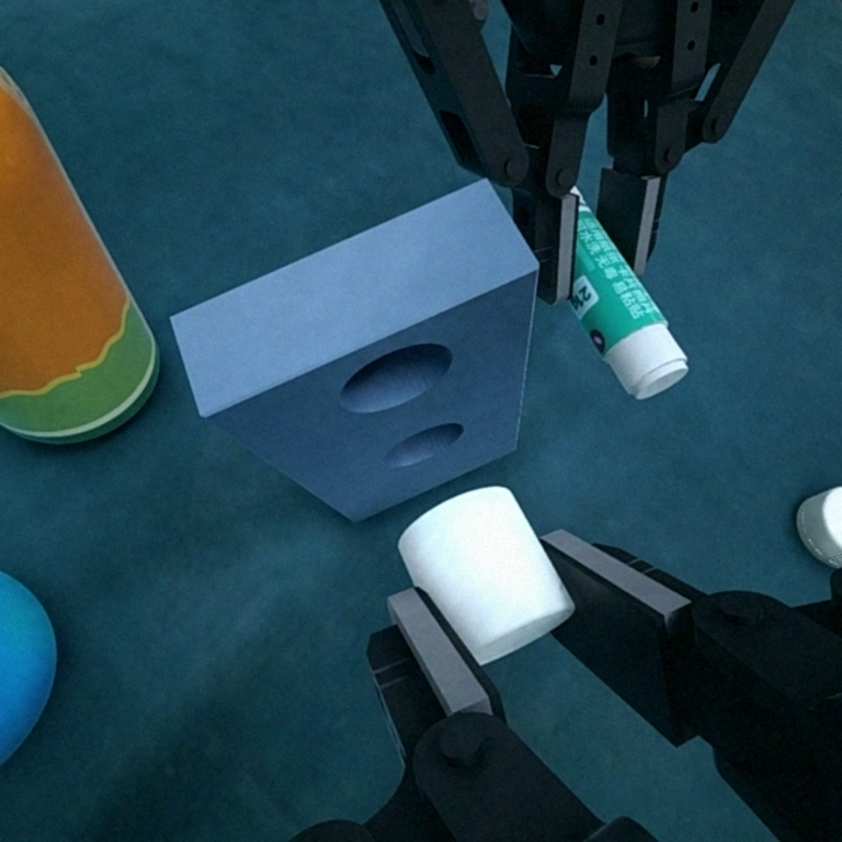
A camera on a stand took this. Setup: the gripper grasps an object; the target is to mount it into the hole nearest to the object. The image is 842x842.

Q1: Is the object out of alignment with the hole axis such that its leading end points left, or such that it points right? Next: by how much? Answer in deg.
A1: Left, 2°
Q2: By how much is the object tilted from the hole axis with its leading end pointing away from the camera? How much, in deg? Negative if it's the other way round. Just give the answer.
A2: 10
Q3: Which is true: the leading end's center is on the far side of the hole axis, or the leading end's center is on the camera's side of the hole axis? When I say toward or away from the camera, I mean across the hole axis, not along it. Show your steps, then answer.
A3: Leading end at [455, 521], hole at [397, 380]
Gap along the axis ≈ 31.9 mm
Pushed straight in, it lands at [395, 389]
Its miss has a component of 7.9 px away from the camera
Scale that way ≈ 1.91 px/mm
Offset = 7.9 / 1.91 = 4.1 mm
So: Far side
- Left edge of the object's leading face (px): [399, 549]
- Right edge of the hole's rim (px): [452, 355]
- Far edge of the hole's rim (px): [406, 401]
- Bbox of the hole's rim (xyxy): [339, 343, 452, 412]
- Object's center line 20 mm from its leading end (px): [502, 615]
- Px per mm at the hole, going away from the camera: 2.0
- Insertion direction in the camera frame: [-0.39, -0.85, 0.34]
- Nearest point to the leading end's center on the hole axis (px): [459, 516]
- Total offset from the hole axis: 4.3 mm
